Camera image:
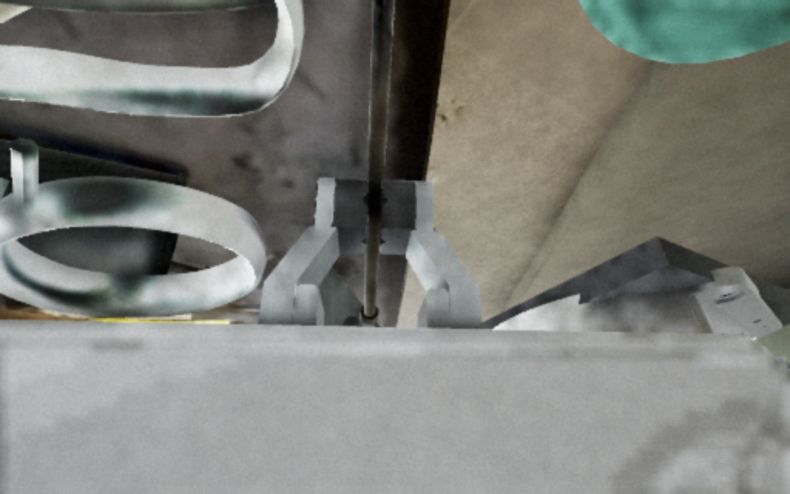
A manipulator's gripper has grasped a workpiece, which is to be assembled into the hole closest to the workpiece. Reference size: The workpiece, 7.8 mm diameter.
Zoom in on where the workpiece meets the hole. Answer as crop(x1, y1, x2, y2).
crop(320, 250, 480, 410)
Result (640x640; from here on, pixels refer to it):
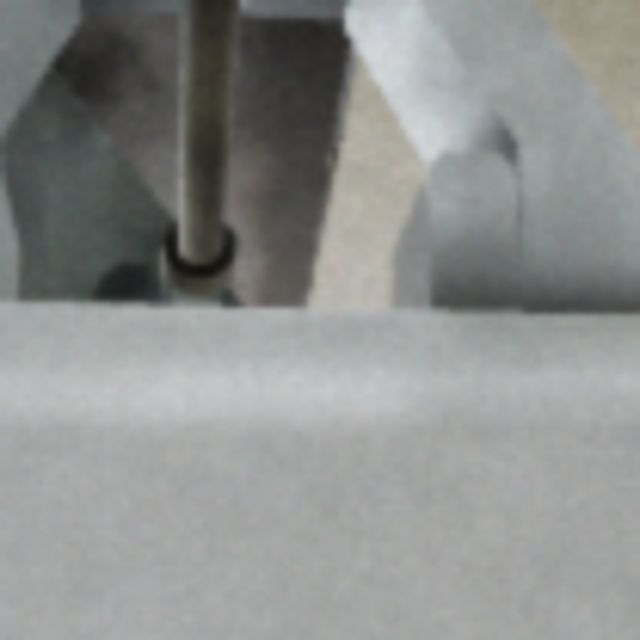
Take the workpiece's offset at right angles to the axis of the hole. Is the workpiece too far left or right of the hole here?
right
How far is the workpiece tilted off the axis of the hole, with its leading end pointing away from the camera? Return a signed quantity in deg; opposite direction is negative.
-9
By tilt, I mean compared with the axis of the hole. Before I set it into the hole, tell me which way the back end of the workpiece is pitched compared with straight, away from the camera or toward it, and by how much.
Away from the camera by 9°
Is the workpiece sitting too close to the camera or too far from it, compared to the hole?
Too far
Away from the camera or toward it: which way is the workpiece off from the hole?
away
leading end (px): [199, 265]
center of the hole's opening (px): [133, 300]
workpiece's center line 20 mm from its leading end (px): [204, 163]
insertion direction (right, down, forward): [-0.07, 0.49, 0.87]
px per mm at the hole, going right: 9.4
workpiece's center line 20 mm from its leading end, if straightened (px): [204, 191]
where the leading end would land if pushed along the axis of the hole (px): [198, 272]
